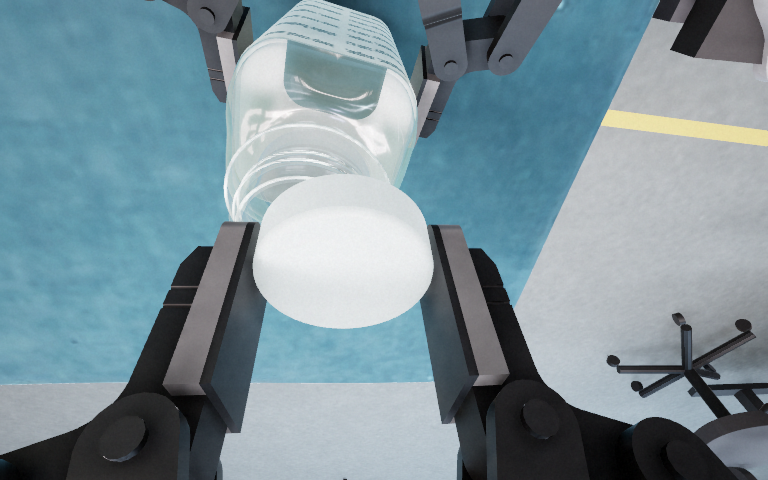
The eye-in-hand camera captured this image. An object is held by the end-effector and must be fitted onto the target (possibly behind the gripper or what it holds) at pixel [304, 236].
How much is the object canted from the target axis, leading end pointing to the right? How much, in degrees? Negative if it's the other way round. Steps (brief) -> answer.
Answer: Leading end at (345, 243)
10 mm back along its center line: (345, 275)
If it were straight, that would be at (344, 272)
The difference has a component of 1.1 px to the right
At about 4.63 px/mm, that's 1.1 / 4.63 = 0.2 mm
Its rear end leans asin(0.2 / 10) = 1° that way, so its leading end points to the left
Final answer: -1

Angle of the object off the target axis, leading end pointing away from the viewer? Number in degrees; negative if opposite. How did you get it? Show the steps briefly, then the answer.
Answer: If it were straight, the object would be seen about 39° from end-on
It's seen about 44° from end-on
Its rear end leans 44 - 39 = 5° away from the viewer, so its leading end points toward the viewer
Final answer: -5
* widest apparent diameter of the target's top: 139 px
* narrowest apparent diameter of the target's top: 106 px
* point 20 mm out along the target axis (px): (293, 299)
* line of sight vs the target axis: 39°
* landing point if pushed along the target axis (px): (345, 238)
